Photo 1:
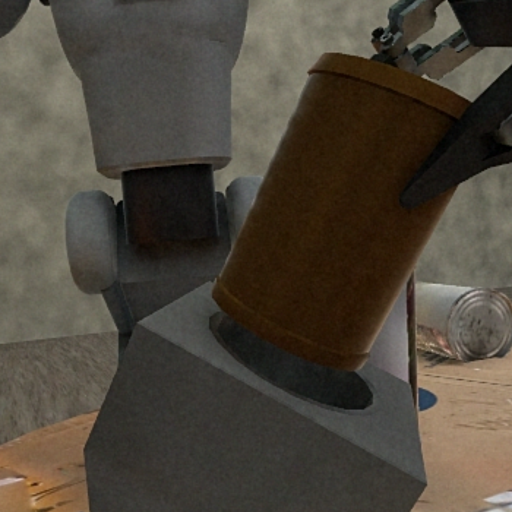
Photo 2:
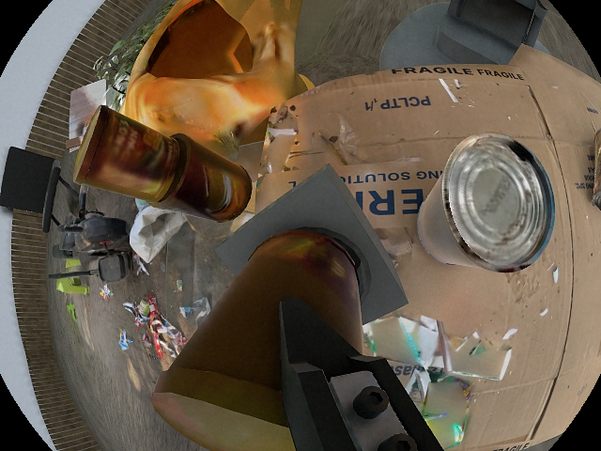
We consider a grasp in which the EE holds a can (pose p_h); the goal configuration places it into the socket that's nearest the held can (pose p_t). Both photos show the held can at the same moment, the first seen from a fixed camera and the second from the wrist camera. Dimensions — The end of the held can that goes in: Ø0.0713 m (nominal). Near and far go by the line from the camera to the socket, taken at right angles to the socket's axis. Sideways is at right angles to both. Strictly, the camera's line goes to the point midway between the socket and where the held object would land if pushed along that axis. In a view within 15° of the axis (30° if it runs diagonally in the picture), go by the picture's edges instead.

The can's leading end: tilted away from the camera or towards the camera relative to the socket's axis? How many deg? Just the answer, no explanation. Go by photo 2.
away, 1.0°
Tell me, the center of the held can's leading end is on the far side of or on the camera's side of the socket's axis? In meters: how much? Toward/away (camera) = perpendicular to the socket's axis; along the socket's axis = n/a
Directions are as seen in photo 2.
camera's side, 0.0060 m
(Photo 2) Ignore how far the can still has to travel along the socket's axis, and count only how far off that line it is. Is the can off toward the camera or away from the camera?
toward the camera
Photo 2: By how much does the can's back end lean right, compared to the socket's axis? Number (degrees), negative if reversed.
0.5
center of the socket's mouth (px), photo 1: (293, 357)
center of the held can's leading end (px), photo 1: (284, 326)
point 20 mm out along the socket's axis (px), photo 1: (314, 317)
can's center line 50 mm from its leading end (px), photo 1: (336, 222)
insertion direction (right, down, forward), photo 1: [-0.38, 0.89, 0.26]
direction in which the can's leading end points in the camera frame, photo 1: [-0.38, 0.89, 0.24]
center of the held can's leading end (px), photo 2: (302, 280)
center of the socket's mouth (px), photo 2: (313, 281)
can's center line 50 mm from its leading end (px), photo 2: (287, 335)
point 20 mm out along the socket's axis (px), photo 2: (309, 298)
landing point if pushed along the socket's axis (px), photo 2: (304, 271)
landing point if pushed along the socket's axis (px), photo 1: (274, 347)
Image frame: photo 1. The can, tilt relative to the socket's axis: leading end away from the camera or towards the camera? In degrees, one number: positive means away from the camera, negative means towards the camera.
-1.1
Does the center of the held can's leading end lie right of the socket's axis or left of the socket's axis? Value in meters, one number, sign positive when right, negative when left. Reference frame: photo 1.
-0.0093
